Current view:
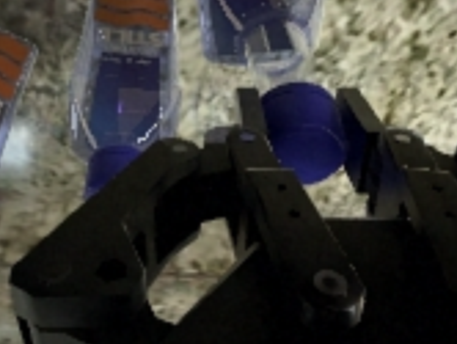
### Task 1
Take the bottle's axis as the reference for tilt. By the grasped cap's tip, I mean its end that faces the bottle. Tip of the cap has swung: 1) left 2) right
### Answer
2
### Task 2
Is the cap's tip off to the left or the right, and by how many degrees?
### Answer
The right, 5°
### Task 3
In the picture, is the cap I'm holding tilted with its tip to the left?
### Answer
No
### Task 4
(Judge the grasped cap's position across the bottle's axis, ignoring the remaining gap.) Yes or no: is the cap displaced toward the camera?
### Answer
No
